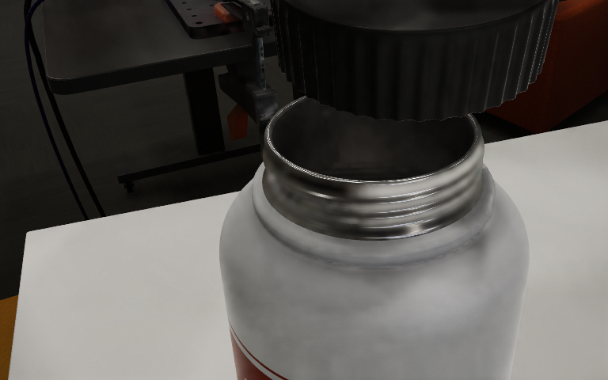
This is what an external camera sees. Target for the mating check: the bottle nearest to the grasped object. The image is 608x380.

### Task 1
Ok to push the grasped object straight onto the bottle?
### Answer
Not yet. Tilt the grasped object's back end 6.9° away from the camera, pivoting on its lower end. Move the grasped object 9.0 mm left and 8.9 mm towards the camera. Then push it straight on.
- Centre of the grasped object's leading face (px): (407, 50)
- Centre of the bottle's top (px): (371, 126)
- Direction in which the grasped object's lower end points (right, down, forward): [0.06, 0.77, 0.64]
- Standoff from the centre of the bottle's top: 17.8 mm
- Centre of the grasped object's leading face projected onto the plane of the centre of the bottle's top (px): (405, 111)
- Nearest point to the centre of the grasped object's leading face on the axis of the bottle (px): (371, 63)
